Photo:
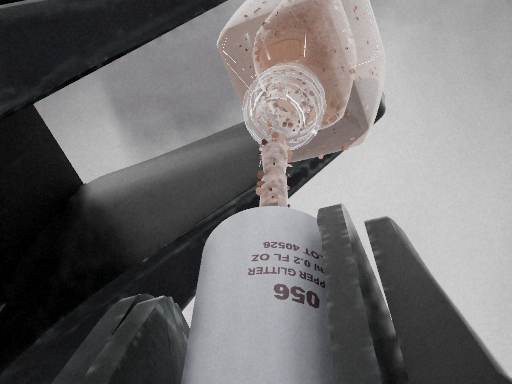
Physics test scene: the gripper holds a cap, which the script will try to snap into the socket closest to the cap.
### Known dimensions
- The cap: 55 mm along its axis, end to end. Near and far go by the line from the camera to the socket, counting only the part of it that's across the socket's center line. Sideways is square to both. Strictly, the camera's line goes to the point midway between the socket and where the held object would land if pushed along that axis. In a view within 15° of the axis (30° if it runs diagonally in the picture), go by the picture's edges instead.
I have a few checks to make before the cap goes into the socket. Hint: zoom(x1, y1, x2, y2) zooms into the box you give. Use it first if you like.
zoom(80, 50, 330, 300)
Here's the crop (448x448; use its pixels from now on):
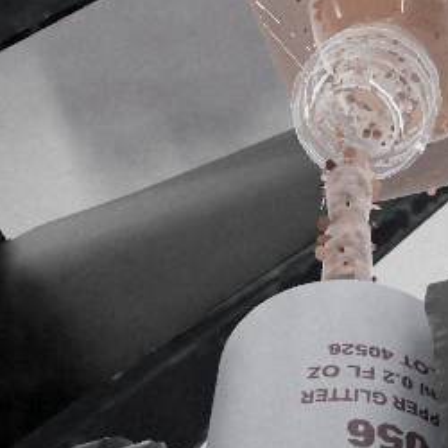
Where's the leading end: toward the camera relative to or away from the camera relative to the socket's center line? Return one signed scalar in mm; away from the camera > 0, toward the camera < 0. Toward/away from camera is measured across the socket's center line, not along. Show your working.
Leading end at [349, 162], socket at [355, 124]
Gap along the axis ≈ 5.9 mm
Pushed straight in, it lands at [363, 128]
Its miss has a component of 0.1 px away from the camera
Scale that way ≈ 10.92 px/mm
Offset = 0.1 / 10.92 = 0.0 mm
=> 0.0
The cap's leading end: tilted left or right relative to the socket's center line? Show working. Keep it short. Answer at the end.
Leading end at [349, 162]
20 mm back along its center line: [345, 322]
If it were straight, that would be at [284, 312]
The difference has a component of 60.0 px right
At about 16.15 px/mm, that's 60.0 / 16.15 = 3.7 mm
Its rear end leans asin(3.7 / 20) = 11° that way, so its leading end points left
=> Left
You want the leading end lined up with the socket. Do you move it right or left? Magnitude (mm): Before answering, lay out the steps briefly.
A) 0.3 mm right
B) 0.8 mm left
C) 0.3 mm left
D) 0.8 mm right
Leading end at [349, 162], socket at [355, 124]
Gap along the axis ≈ 5.9 mm
Pushed straight in, it lands at [363, 128]
Its miss has a component of 9.5 px right
Scale that way ≈ 12.31 px/mm
Offset = 9.5 / 12.31 = 0.8 mm
=> B
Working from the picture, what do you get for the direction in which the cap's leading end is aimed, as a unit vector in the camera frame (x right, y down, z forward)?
[0.04, -0.56, 0.83]
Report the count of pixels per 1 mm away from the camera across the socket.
10.9
